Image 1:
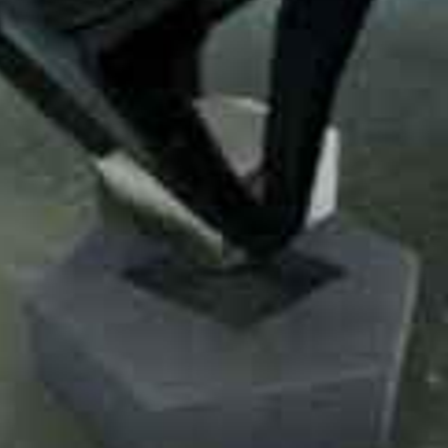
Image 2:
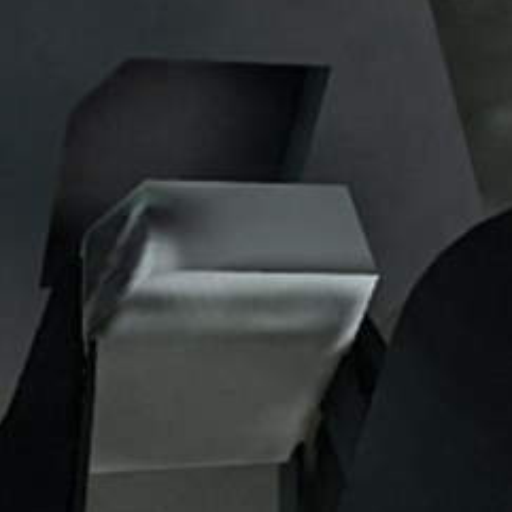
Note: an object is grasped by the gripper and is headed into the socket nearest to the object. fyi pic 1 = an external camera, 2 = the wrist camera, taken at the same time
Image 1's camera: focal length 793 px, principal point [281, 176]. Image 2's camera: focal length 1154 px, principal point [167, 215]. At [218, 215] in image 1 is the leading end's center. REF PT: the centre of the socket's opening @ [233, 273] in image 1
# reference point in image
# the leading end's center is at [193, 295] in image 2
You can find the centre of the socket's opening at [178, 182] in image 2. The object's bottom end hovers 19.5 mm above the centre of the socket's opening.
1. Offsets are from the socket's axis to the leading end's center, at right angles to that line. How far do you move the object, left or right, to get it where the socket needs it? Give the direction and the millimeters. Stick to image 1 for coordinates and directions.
3 mm right
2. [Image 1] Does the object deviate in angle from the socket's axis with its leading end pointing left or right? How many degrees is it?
1.1 degrees right
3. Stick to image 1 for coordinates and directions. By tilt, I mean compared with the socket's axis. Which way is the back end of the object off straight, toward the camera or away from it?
Toward the camera, by 2.8°.
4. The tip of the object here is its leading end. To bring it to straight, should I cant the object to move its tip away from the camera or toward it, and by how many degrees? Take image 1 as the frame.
Tip toward the camera, 2.8°
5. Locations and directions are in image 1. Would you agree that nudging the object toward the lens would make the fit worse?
Yes
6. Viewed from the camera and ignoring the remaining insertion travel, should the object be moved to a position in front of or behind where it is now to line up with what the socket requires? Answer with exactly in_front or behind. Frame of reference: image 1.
behind
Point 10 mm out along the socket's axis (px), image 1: [233, 237]
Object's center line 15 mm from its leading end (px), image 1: [217, 155]
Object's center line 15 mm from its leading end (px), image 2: [202, 366]
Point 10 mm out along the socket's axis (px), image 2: [181, 216]
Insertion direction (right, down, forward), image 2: [-0.04, -0.49, 0.87]
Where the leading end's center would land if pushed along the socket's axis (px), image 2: [185, 223]
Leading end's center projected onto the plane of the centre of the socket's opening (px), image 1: [218, 287]
